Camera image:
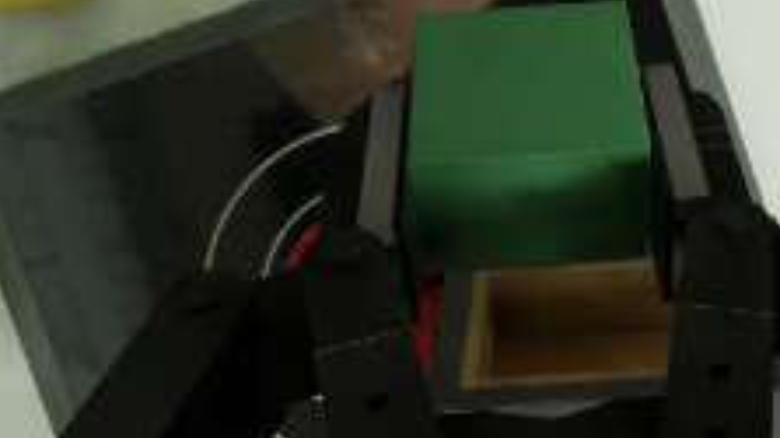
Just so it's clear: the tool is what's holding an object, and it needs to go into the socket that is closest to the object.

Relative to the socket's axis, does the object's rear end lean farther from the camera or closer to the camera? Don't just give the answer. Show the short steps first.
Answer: If it were straight, the object would be seen about 69° from end-on
It's seen about 44° from end-on
Its rear end leans 69 - 44 = 25° closer to the camera, so its leading end points farther from the camera
Answer: closer
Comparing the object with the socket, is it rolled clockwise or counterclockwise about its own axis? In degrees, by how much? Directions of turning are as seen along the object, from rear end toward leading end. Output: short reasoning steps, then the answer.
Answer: Across its leading end, its midline runs from [430, 191] to [635, 178]
Matched to the socket, that would run from [430, 190] to [635, 179]
So it's rolled about 1° counterclockwise
Answer: 1 degree counterclockwise
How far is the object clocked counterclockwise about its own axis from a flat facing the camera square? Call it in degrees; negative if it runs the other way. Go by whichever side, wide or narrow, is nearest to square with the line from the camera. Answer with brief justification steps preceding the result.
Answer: Across its leading end, its midline runs from [430, 191] to [635, 178]
Square to the camera, that would run from [430, 193] to [634, 177]
So it's rolled about 1° clockwise
Answer: -1
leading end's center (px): [533, 185]
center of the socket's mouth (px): [586, 316]
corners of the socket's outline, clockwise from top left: [487, 275], [678, 264], [707, 365], [476, 379]
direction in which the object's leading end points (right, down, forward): [0.04, 0.70, 0.72]
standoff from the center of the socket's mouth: 27.5 mm
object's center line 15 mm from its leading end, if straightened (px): [527, 106]
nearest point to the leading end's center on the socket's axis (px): [579, 182]
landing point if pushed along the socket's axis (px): [542, 319]
